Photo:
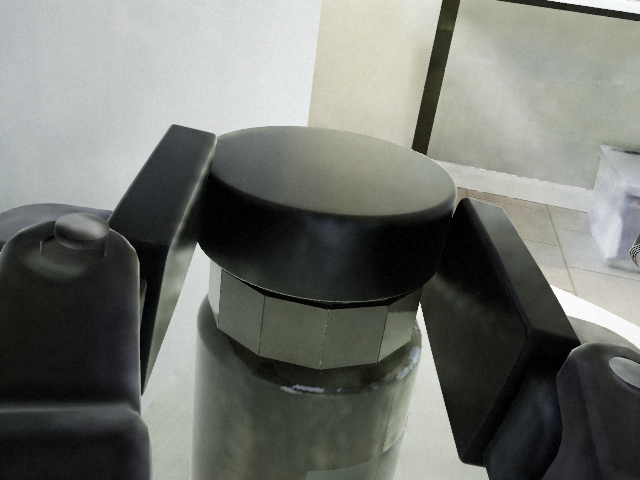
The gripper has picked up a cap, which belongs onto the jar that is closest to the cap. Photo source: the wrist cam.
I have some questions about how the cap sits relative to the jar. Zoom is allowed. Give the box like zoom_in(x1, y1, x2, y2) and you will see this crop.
zoom_in(110, 70, 460, 420)
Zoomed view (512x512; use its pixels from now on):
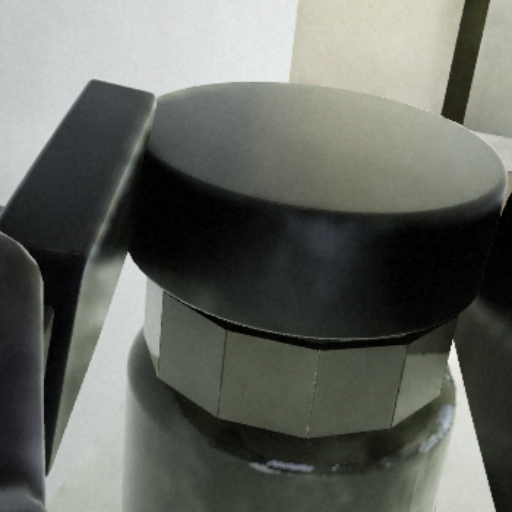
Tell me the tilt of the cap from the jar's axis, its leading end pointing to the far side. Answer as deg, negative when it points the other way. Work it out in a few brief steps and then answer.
If it were straight, the cap would be seen about 65° from end-on
It's seen about 64° from end-on
Its upper end leans 65 - 64 = 1° to the near side, so its leading end points to the far side
Answer: 1
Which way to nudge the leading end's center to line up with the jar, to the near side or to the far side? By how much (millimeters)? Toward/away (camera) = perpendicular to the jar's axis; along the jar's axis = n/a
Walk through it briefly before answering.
Leading end at [304, 245], jar at [307, 264]
Gap along the axis ≈ 1.5 mm
Pushed straight on, it lands at [303, 256]
Its miss has a component of 7.6 px to the far side
Scale that way ≈ 3.59 px/mm
Offset = 7.6 / 3.59 = 2.1 mm
Answer: near side, 2.1 mm
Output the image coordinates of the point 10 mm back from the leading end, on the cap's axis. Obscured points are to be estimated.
[314, 170]
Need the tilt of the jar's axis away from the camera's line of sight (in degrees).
64°
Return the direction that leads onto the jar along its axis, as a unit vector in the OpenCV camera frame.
[-0.13, 0.89, 0.43]
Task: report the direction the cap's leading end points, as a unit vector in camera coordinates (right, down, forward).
[-0.12, 0.89, 0.44]
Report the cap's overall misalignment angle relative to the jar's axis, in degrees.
1°
